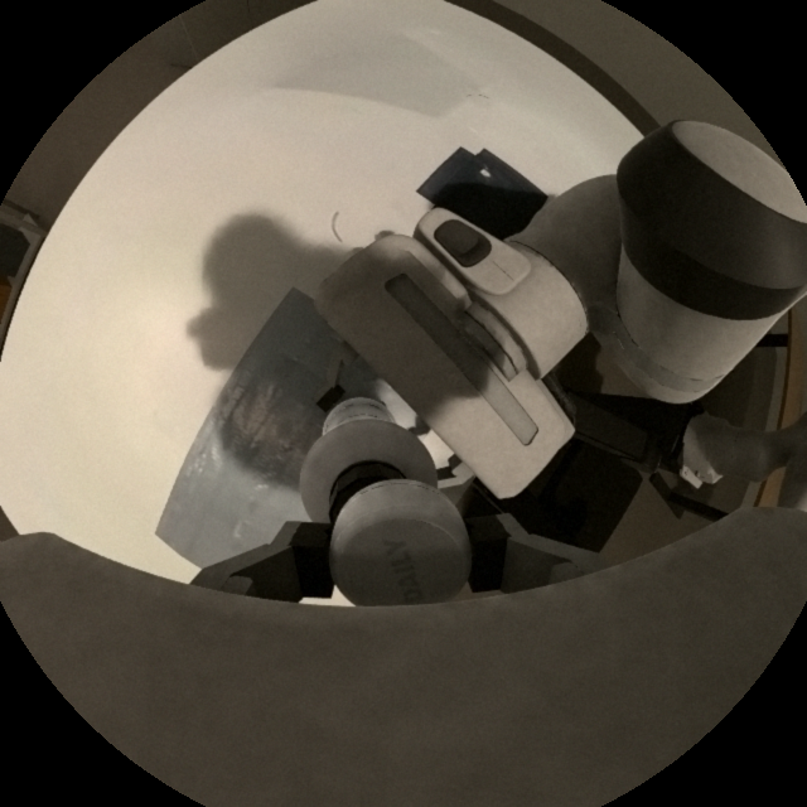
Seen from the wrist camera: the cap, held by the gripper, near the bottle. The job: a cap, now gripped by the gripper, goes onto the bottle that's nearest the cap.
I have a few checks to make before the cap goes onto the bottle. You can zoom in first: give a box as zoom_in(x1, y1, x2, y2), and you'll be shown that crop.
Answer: zoom_in(280, 430, 480, 630)
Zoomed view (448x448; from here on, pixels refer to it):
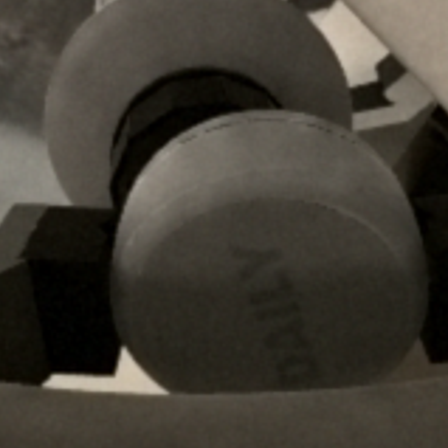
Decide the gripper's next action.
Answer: Swing the cap's back end 7° right, pivoting on its leading end. Shift the cap 6.4 mm left and 1.3 mm away from the camera. Then push it straight on.
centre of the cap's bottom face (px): (266, 241)
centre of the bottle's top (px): (212, 197)
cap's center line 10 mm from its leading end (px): (269, 279)
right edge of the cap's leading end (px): (407, 211)
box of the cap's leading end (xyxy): [123, 108, 408, 350]
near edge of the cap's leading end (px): (236, 111)
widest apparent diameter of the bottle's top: 201 px
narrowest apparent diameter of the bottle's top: 175 px
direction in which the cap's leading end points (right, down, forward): [-0.04, -0.09, 1.00]
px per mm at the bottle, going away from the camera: 5.3
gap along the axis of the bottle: 20.3 mm
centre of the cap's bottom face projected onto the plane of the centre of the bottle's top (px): (248, 182)
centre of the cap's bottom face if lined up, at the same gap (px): (224, 259)
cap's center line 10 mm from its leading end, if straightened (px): (279, 279)
